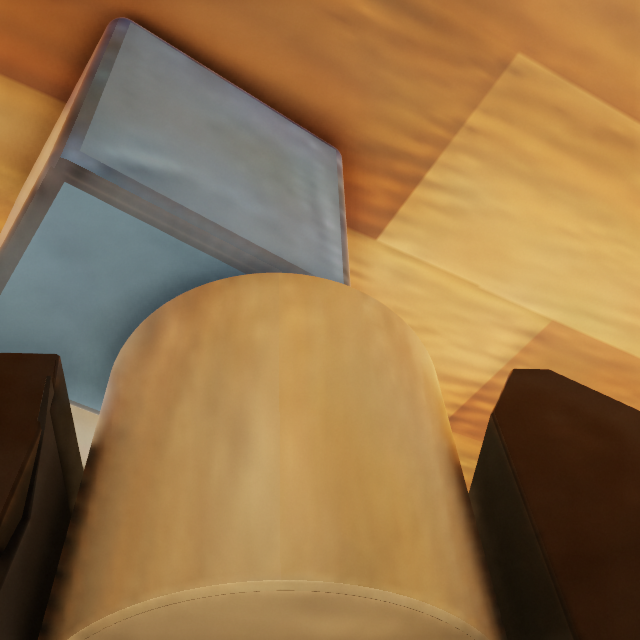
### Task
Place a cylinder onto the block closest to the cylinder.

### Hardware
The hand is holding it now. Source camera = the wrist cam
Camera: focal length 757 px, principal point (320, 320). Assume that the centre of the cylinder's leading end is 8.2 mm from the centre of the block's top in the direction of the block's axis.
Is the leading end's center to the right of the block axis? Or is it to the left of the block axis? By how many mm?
right, 13 mm
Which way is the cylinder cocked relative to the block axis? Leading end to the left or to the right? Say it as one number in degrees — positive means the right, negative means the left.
-0.4
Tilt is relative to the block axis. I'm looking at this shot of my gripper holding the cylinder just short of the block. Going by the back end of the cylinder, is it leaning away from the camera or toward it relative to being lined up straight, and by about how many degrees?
Toward the camera, 8.4°
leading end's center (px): (275, 406)
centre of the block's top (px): (144, 337)
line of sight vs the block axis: 46.7°
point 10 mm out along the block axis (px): (126, 419)
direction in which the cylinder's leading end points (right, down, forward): [-0.05, -0.59, 0.81]
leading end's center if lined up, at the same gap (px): (130, 403)
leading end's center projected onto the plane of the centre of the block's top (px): (277, 341)
